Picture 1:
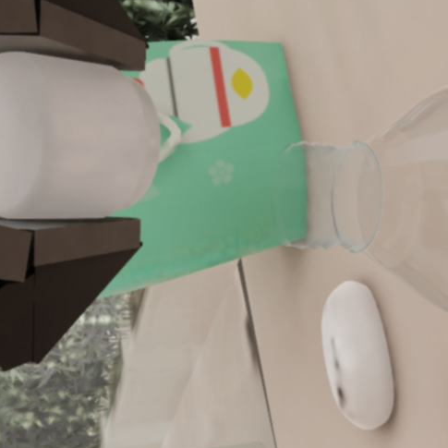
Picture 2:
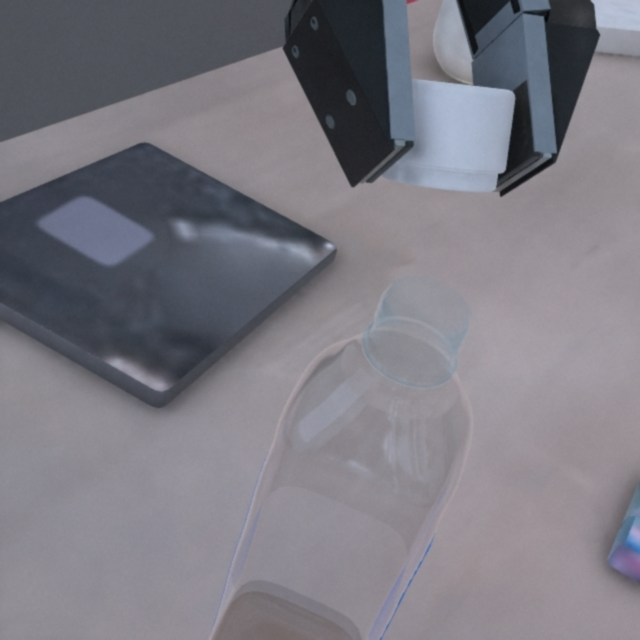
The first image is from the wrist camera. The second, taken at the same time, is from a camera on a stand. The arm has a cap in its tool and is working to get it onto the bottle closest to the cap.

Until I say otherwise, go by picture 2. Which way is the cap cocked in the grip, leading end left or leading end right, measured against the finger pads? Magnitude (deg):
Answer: 0 degrees
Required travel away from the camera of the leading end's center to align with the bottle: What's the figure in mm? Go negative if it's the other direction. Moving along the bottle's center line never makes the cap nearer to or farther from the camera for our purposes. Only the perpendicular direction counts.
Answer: 3.7
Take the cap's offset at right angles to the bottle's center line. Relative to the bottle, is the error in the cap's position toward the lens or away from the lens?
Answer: Toward the lens
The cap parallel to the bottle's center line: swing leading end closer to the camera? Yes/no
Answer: no
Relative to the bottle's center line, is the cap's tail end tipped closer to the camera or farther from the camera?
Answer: farther
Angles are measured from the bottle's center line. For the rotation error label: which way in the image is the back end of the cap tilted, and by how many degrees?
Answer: Left, 13°
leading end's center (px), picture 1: [117, 143]
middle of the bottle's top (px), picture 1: [296, 195]
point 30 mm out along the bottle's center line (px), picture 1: [170, 192]
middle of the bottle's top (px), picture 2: [426, 310]
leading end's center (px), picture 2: [437, 182]
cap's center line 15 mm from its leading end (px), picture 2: [446, 122]
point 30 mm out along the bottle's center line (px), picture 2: [461, 225]
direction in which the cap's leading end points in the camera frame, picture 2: [-0.11, 0.96, 0.25]
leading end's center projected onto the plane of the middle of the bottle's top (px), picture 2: [391, 304]
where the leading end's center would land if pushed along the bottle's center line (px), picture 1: [300, 153]
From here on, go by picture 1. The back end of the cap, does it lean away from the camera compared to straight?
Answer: No
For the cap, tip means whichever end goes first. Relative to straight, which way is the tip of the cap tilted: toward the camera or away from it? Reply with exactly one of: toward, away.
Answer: away
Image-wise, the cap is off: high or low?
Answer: High
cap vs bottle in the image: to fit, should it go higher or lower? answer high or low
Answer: low
